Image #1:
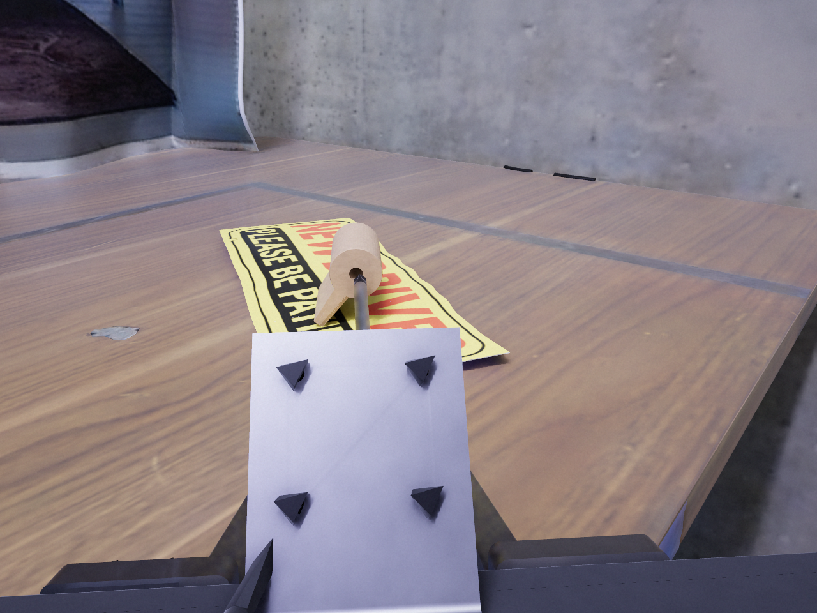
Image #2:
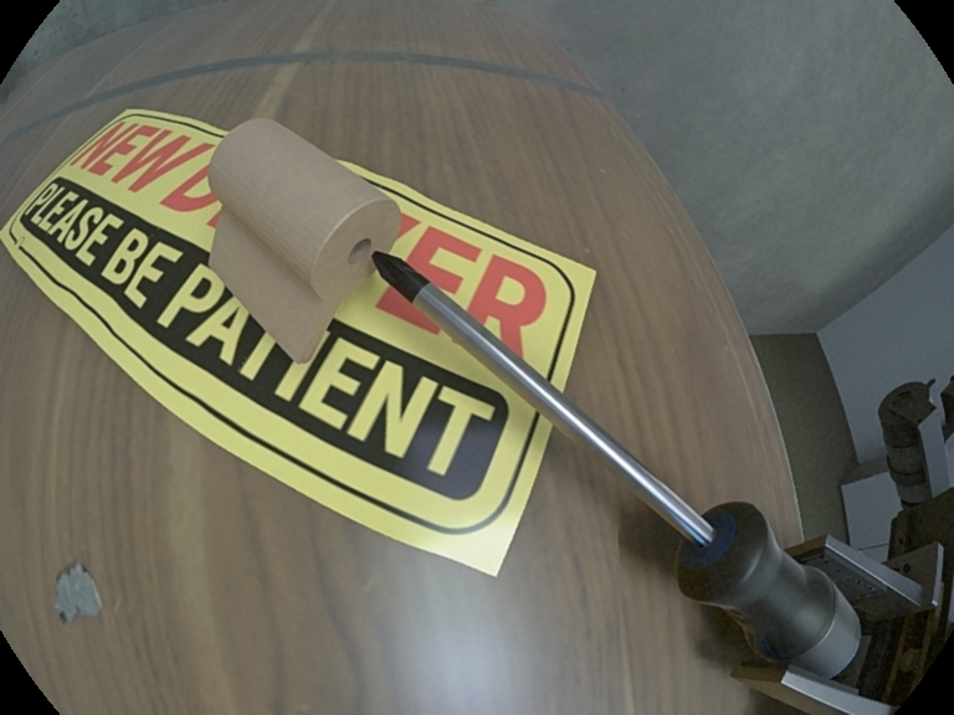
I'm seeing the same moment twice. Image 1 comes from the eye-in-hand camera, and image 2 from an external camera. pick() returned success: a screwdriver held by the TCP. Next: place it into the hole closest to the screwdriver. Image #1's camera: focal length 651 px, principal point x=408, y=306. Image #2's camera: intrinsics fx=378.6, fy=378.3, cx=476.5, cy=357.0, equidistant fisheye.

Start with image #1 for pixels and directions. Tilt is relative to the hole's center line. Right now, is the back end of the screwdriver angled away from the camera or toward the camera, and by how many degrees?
Away from the camera, 3 degrees
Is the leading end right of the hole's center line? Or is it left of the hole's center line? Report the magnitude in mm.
right, 2 mm
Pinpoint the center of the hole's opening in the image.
x=356, y=274
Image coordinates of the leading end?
x=359, y=275
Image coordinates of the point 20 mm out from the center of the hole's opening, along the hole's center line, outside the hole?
x=356, y=288
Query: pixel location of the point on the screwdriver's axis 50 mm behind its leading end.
x=361, y=322
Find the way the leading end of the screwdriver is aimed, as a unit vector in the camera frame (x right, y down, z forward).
[-0.08, -0.43, 0.90]
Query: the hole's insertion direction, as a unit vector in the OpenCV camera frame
[-0.08, -0.39, 0.92]
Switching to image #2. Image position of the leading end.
x=374, y=253
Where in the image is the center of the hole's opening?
x=359, y=251
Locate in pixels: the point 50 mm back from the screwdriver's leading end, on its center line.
x=558, y=409
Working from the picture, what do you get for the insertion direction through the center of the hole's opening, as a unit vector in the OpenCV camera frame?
[-0.77, -0.64, 0.08]
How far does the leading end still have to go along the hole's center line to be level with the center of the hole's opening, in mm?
3 mm
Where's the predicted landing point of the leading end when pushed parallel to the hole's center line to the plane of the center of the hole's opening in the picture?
x=366, y=246
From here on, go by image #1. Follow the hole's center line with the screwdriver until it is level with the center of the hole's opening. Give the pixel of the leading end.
x=359, y=273
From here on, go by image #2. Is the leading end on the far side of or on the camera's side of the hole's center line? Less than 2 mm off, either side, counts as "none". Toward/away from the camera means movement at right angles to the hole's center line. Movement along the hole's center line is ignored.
none
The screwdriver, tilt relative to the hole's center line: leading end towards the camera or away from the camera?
towards
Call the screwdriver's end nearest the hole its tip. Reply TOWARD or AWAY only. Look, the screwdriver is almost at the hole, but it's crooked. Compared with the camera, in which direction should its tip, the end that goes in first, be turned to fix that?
AWAY
